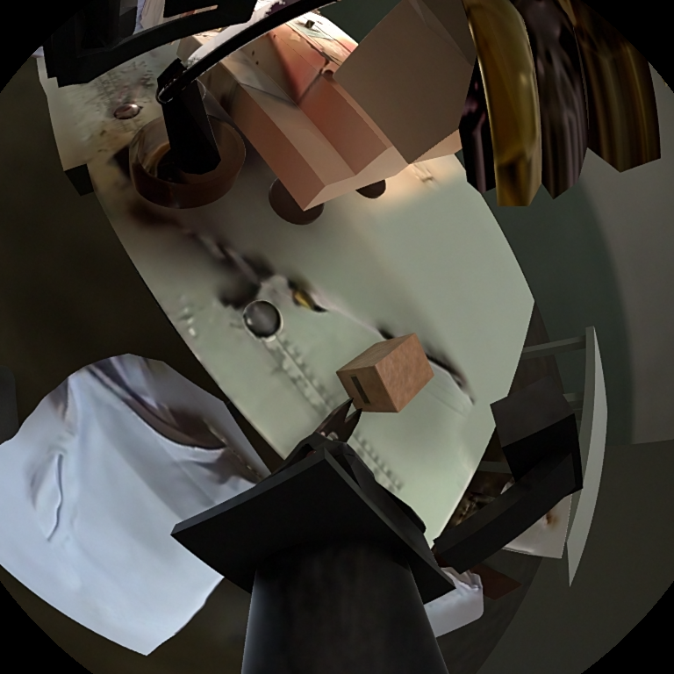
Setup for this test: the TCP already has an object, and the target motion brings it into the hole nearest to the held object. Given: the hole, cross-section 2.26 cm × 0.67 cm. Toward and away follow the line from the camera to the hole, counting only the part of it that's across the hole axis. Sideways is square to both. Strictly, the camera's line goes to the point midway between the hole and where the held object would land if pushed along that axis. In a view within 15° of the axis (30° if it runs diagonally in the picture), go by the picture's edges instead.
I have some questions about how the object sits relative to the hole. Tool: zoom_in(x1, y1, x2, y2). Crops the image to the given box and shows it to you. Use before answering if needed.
zoom_in(300, 360, 410, 470)
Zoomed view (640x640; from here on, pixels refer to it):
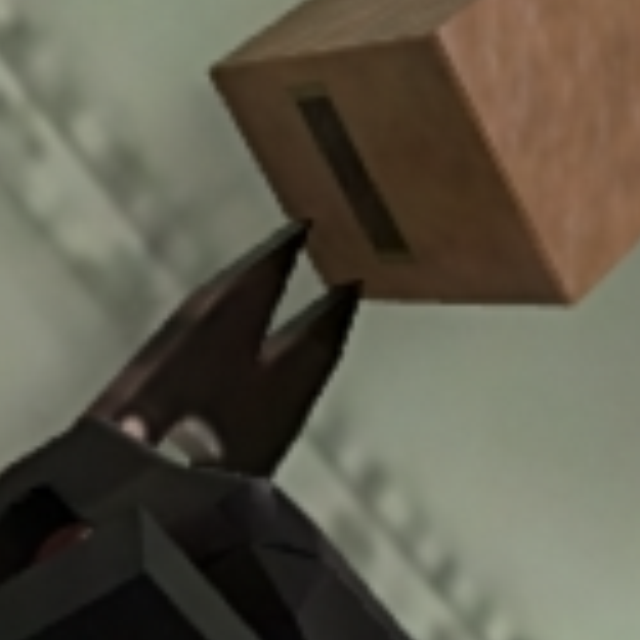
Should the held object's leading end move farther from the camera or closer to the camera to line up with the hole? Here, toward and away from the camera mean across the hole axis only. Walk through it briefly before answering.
Leading end at [327, 251], hole at [352, 176]
Gap along the axis ≈ 2.8 mm
Pushed straight in, it lands at [341, 239]
Its miss has a component of 48.7 px farther from the camera
Scale that way ≈ 4.12 px/mm
Offset = 48.7 / 4.12 = 11.8 mm
So: Closer
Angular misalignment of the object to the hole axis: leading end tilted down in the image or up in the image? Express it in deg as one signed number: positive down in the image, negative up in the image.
-12
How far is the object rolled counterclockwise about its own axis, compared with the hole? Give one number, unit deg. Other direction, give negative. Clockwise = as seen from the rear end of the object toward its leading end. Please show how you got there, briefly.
Across its leading end, its midline runs from [300, 217] to [354, 284]
Matched to the hole, that would run from [301, 217] to [352, 284]
So it's rolled about 3° counterclockwise
So: +3
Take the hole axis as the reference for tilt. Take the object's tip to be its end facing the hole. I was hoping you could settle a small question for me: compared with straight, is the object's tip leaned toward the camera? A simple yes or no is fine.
No
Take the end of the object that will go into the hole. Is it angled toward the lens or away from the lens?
Away from the lens
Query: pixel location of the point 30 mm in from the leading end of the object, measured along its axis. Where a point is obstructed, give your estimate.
[197, 422]
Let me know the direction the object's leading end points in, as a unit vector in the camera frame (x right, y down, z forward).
[0.54, -0.55, 0.64]
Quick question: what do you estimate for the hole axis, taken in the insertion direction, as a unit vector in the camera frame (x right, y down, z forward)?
[0.70, -0.44, 0.56]
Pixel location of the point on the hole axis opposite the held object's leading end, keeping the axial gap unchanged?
[337, 188]
